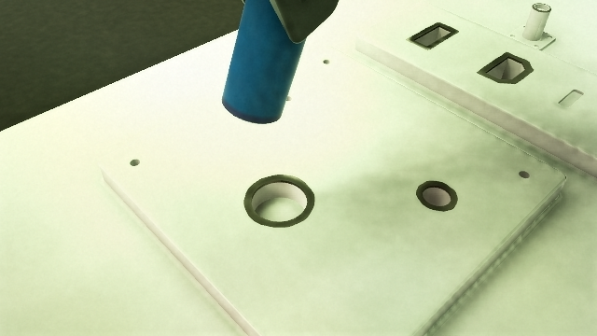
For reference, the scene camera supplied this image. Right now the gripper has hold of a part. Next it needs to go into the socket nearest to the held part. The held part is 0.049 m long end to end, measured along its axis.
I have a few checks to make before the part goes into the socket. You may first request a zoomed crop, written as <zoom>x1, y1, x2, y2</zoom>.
<zoom>110, 0, 410, 300</zoom>
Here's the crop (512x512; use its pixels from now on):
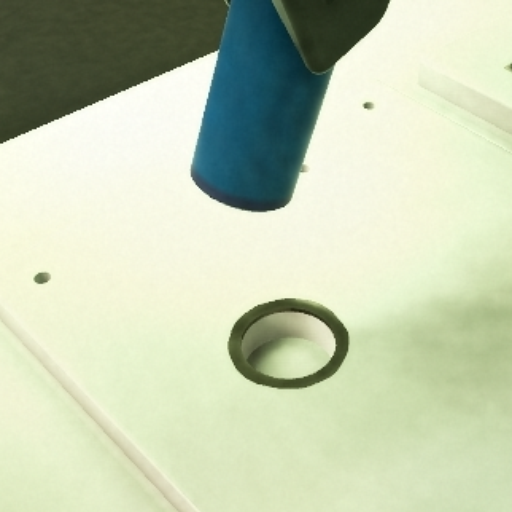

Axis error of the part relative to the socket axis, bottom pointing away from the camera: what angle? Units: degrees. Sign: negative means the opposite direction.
-8

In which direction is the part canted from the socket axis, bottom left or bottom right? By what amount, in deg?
17° left

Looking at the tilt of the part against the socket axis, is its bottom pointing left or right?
Left
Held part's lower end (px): [241, 184]
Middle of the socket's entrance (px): [288, 342]
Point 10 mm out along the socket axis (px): [287, 303]
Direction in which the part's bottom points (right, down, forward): [-0.29, 0.78, 0.55]
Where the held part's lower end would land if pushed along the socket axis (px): [251, 341]
